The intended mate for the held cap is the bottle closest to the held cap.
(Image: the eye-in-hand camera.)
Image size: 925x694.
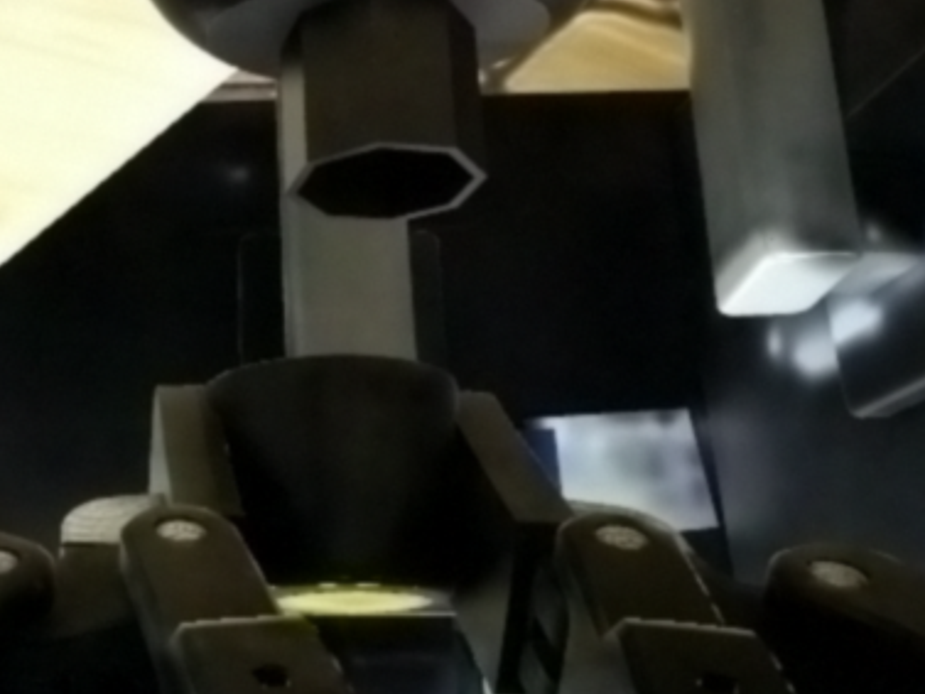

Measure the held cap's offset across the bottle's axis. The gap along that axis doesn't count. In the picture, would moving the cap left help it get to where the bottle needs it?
No
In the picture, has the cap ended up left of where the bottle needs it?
Yes
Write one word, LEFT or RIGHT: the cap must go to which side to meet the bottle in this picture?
RIGHT
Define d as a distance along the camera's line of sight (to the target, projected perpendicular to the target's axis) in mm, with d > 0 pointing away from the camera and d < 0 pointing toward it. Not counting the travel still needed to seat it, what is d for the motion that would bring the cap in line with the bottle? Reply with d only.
1.9
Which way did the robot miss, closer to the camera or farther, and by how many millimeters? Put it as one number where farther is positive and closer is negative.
-1.9 mm
